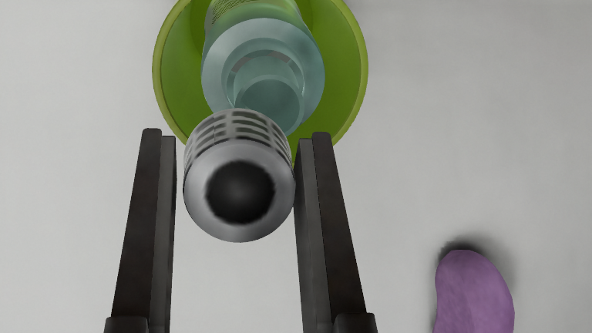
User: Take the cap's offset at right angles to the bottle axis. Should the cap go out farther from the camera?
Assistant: No

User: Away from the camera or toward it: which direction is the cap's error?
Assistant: Away from the camera.

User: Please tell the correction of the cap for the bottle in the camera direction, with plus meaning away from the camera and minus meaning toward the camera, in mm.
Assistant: -4.7 mm

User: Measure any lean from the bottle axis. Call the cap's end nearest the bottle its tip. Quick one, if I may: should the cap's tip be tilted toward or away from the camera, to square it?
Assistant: Toward

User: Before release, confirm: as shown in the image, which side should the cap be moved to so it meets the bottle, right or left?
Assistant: Right
